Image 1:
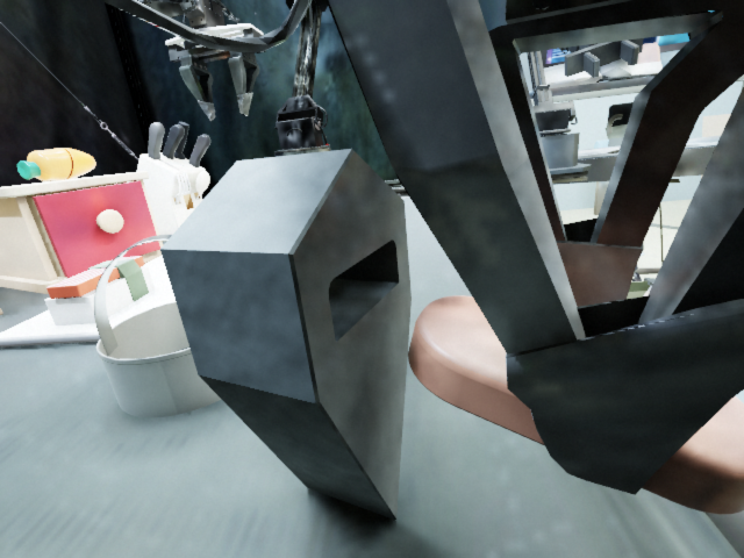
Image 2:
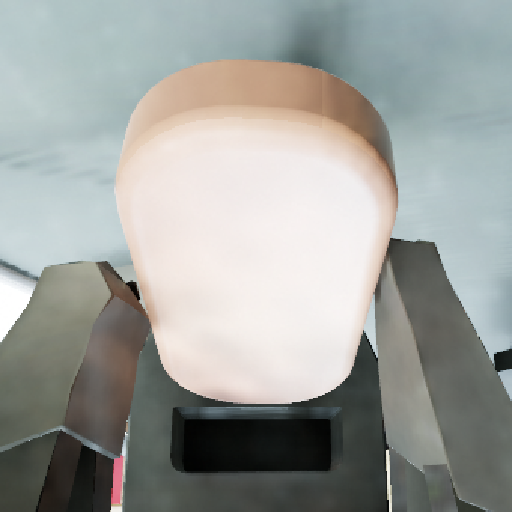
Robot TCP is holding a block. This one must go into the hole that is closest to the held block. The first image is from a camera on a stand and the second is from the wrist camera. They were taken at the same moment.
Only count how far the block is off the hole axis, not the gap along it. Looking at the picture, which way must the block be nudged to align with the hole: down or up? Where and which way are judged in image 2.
Down
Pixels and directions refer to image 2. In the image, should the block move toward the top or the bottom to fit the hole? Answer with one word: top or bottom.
bottom
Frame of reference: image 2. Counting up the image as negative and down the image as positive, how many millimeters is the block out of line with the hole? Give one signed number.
-9.9 mm
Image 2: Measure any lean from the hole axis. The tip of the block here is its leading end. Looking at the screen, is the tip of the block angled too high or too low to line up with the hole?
Too low
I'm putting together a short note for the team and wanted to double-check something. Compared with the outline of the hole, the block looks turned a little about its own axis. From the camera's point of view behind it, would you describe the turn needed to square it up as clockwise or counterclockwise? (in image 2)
Counterclockwise
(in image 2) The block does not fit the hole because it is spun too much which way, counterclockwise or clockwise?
clockwise
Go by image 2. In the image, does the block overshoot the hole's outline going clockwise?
Yes.
